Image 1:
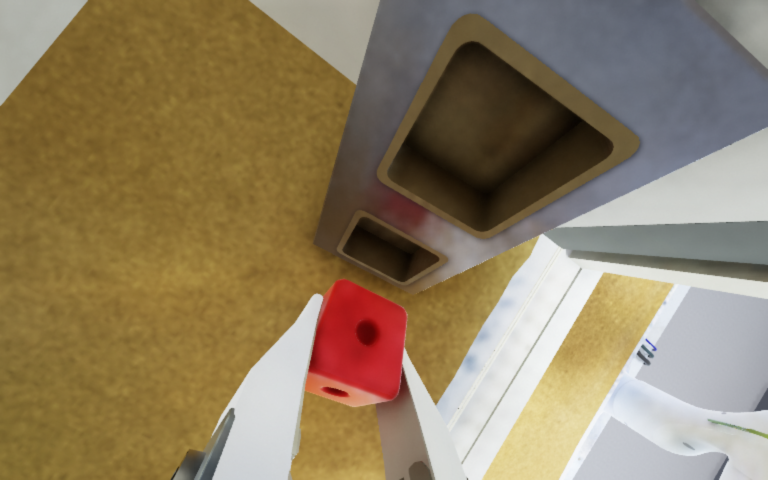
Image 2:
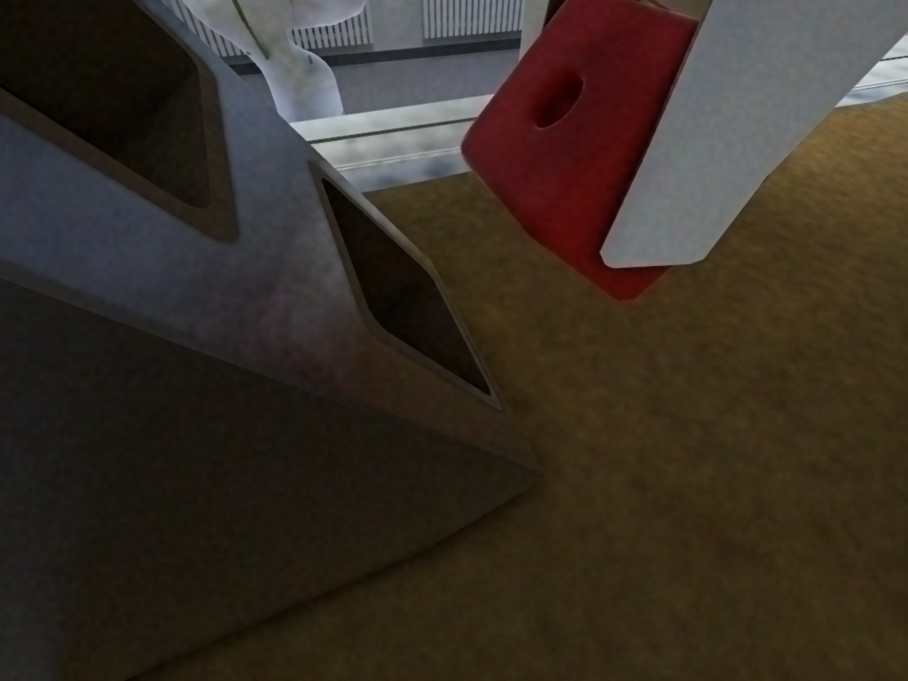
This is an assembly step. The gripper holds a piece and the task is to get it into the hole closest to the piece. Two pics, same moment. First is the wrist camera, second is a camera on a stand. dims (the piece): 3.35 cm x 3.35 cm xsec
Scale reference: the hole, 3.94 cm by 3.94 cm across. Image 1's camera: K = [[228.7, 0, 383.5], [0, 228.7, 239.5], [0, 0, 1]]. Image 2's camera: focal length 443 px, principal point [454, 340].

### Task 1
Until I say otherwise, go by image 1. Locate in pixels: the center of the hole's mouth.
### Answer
[385, 254]
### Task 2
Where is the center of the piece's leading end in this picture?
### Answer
[359, 306]
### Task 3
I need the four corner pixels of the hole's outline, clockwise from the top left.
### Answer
[362, 214], [442, 258], [402, 283], [340, 251]
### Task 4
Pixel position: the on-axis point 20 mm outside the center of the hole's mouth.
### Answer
[371, 291]
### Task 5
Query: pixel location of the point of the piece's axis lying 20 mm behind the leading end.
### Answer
[346, 351]
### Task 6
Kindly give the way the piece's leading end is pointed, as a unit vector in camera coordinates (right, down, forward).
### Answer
[0.17, -0.68, 0.71]
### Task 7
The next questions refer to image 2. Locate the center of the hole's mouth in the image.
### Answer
[411, 291]
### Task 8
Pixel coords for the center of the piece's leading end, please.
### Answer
[538, 230]
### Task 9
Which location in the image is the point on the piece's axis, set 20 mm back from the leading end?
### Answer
[618, 143]
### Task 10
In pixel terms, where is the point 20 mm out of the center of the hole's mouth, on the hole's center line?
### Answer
[494, 227]
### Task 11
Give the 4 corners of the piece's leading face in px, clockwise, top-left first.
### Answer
[450, 148], [544, 226], [626, 312], [528, 238]
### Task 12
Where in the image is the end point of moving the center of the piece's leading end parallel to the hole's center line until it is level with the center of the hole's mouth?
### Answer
[431, 310]
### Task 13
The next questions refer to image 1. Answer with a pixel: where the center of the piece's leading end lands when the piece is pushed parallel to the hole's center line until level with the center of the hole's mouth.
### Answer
[378, 258]
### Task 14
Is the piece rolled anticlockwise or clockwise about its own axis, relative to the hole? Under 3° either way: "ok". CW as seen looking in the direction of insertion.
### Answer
Clockwise
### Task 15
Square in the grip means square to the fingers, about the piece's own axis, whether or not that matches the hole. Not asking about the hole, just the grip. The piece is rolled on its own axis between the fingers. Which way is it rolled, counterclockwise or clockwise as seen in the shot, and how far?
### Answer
Counterclockwise, 3°
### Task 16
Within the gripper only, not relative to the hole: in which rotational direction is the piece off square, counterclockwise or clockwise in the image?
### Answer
Counterclockwise
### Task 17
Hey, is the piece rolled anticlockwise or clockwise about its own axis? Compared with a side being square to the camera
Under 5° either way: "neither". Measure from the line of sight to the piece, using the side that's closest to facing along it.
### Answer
Clockwise
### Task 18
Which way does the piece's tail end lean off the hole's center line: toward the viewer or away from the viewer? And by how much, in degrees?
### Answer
13° toward
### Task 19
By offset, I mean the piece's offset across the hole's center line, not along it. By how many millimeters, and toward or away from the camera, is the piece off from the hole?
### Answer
6 mm away from the camera.
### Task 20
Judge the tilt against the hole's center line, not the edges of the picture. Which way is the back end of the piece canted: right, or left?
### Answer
It's canted right.
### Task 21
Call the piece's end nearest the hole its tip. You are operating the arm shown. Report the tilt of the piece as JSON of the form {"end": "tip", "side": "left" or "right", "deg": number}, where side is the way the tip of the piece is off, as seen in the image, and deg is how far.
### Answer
{"end": "tip", "side": "left", "deg": 6}
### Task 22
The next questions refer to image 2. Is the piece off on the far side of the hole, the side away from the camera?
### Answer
Yes
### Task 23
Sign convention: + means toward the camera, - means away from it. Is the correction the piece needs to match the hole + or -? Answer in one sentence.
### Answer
The correction is +.
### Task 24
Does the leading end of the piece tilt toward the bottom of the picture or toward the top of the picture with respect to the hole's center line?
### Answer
Down
